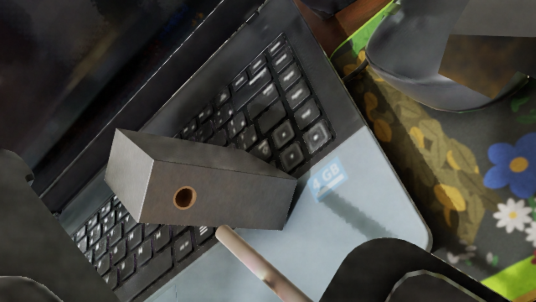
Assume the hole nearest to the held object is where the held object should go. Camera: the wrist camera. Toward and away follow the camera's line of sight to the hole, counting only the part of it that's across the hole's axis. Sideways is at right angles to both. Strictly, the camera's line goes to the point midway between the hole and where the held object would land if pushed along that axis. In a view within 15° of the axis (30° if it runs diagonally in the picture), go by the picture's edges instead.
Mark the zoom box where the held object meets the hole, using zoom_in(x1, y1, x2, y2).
zoom_in(150, 150, 270, 270)
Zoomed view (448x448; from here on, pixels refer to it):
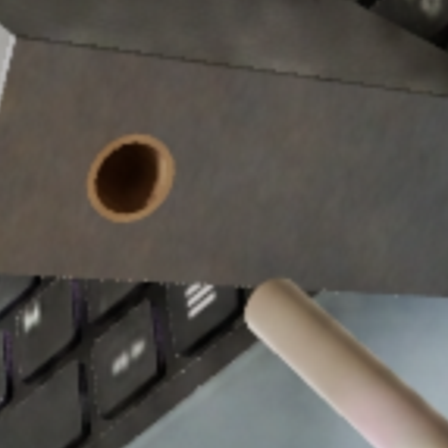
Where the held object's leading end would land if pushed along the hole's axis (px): [178, 221]
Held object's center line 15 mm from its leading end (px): [344, 372]
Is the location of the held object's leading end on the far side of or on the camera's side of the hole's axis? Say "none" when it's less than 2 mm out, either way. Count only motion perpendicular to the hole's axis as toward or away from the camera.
Far side
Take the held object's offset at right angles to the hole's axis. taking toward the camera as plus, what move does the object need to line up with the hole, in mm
+8.7 mm
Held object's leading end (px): [266, 300]
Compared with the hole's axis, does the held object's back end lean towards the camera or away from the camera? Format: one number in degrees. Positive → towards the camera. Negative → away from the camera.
-7
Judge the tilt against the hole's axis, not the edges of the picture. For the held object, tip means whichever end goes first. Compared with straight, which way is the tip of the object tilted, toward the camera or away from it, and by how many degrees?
Toward the camera, 7°
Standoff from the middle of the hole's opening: 22.8 mm
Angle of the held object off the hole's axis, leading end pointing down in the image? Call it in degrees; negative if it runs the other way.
0
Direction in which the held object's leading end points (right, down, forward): [-0.59, -0.35, 0.72]
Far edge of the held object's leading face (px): [282, 315]
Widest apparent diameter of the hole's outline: 78 px
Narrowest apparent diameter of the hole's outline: 65 px
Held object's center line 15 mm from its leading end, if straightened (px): [334, 362]
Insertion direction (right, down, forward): [-0.53, -0.27, 0.80]
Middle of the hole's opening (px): [131, 178]
